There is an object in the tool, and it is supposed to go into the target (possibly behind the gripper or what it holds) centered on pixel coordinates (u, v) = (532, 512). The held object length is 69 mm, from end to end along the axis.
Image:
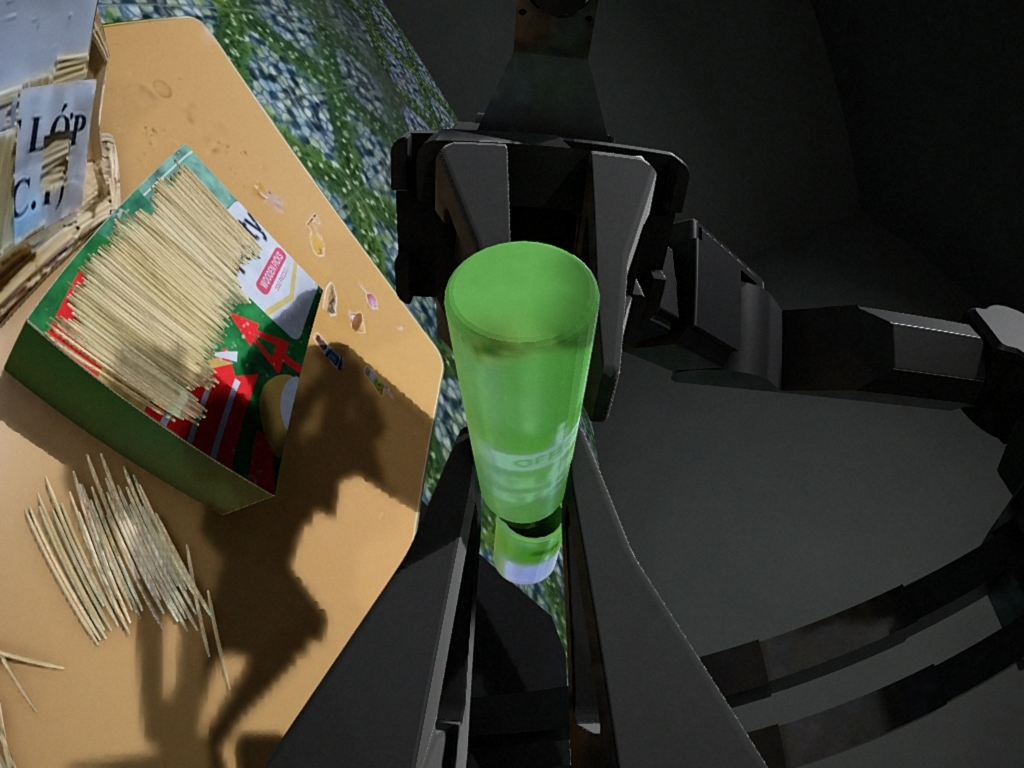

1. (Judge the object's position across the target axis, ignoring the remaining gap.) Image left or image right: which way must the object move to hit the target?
Image right
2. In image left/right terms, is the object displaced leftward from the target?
Yes
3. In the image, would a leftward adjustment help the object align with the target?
No
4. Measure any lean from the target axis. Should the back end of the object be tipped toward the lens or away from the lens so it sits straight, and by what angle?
Away from the lens, 16°
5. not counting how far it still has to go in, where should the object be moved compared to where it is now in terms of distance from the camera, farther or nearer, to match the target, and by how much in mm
farther, 6.0 mm
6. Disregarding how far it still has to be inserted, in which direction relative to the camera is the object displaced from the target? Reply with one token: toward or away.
toward
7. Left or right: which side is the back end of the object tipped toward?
Left
